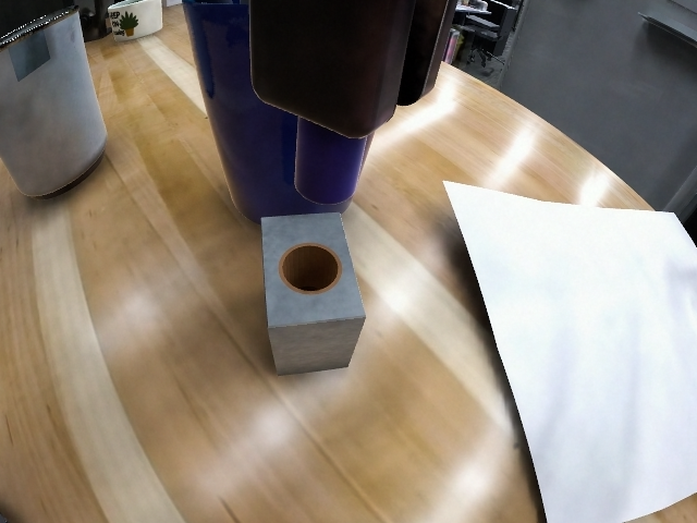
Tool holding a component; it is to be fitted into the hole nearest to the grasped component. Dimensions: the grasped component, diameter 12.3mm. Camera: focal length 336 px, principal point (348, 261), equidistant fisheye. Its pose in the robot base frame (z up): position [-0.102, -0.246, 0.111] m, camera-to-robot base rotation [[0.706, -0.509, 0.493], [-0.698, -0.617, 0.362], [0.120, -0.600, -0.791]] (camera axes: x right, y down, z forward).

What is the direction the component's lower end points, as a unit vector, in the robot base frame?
[-0.02, 0.01, -1.00]
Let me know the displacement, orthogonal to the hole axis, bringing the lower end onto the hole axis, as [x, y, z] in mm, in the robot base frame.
[-1.3, 1.6, 0.0]
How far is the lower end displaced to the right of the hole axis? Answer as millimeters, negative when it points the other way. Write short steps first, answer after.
Lower end at (325, 185), hole at (310, 267)
Gap along the axis ≈ 28.7 mm
Pushed straight in, it lands at (317, 268)
Its miss has a component of 7.7 px to the right
Scale that way ≈ 3.76 px/mm
Offset = 7.7 / 3.76 = 2.0 mm
So: 2.0
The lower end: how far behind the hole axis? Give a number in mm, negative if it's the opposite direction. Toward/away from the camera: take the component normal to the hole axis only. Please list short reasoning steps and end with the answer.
Lower end at (325, 185), hole at (310, 267)
Gap along the axis ≈ 28.7 mm
Pushed straight in, it lands at (317, 268)
Its miss has a component of 0.9 px toward the viewer
Scale that way ≈ 3.05 px/mm
Offset = 0.9 / 3.05 = 0.3 mm
So: -0.3
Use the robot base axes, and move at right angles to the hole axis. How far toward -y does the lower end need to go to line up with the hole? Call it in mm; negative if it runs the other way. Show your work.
Move to the right ≈ -2.0 mm, along [0.72, -0.70, 0.00]
Move away from the viewer ≈ 0.3 mm, along [0.70, 0.72, 0.00]
y: -2.0 × -0.7 + 0.3 × 0.72 = 1.6 mm
So: -1.6
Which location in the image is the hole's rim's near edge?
(308, 291)
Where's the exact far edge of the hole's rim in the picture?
(311, 245)
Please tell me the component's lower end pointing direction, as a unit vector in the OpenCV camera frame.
[-0.15, 0.60, 0.78]
